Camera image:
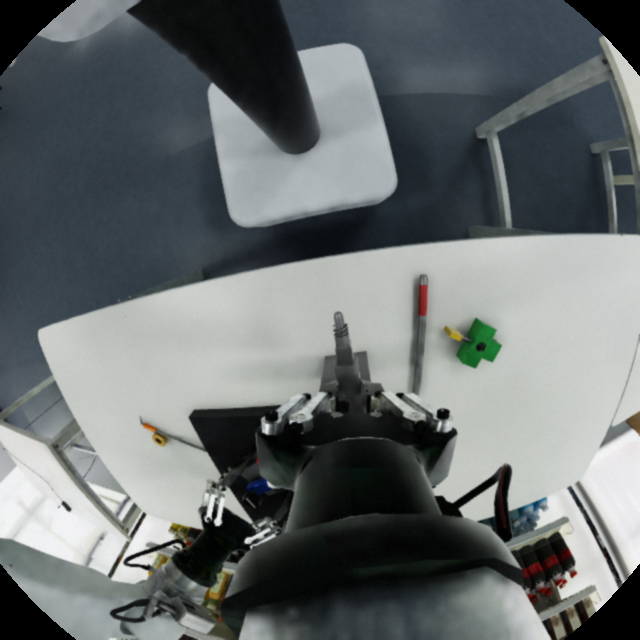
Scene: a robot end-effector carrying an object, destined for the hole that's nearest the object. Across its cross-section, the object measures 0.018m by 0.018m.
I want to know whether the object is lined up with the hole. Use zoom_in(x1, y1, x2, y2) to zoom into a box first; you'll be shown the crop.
zoom_in(270, 290, 410, 430)
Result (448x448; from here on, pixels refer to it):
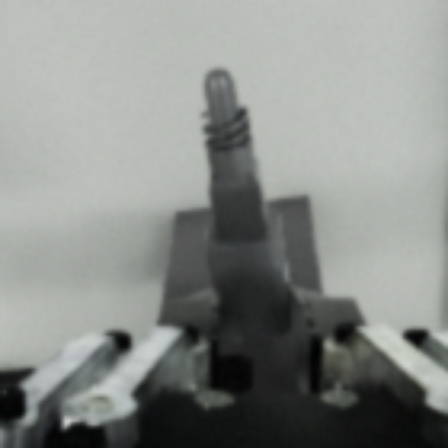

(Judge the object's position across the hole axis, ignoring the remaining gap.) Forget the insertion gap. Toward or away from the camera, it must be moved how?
Toward the camera

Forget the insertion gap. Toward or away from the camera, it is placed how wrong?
Too far away from the camera

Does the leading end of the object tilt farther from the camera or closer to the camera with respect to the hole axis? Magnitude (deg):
Farther, 4 deg

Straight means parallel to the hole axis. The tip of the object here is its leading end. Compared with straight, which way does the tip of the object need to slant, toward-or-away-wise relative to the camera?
Toward the camera
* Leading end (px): (257, 318)
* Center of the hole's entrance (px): (216, 377)
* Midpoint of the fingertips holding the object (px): (253, 296)
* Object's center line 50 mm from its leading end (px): (229, 149)
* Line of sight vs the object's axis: 52 deg
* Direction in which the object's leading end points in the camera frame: [0.18, 0.91, 0.38]
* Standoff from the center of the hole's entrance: 12 mm
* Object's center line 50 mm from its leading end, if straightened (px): (231, 142)
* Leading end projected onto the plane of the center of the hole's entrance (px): (263, 356)
